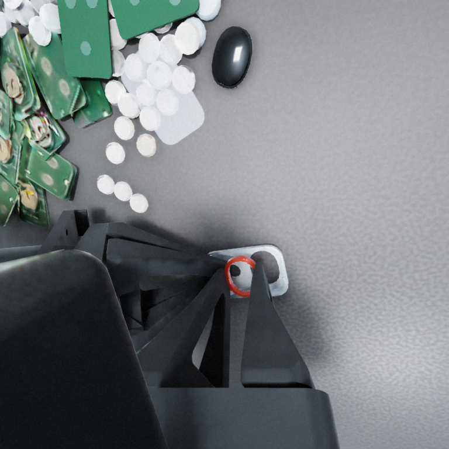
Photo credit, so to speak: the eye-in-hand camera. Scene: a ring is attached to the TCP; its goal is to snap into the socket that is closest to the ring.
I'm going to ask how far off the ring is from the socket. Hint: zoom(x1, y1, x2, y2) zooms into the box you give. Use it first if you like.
zoom(200, 200, 360, 360)
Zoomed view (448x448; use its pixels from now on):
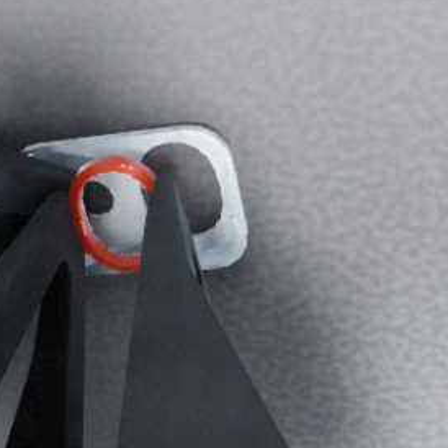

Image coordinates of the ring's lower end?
[122, 210]

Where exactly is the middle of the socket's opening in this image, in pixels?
[124, 207]

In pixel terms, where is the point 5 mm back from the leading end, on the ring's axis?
[119, 222]

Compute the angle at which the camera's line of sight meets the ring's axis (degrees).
34 deg

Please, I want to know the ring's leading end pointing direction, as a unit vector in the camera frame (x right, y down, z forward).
[0.21, -0.36, 0.91]

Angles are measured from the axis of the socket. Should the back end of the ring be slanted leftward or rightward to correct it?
It should be slanted leftward.

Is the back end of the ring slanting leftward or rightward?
It slants rightward.

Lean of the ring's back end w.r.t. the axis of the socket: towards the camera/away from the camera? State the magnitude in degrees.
towards, 1 deg

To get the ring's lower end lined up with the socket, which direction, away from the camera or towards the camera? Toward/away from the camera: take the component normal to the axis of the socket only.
away

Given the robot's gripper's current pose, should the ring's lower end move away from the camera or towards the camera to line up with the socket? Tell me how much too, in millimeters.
away, 2.2 mm
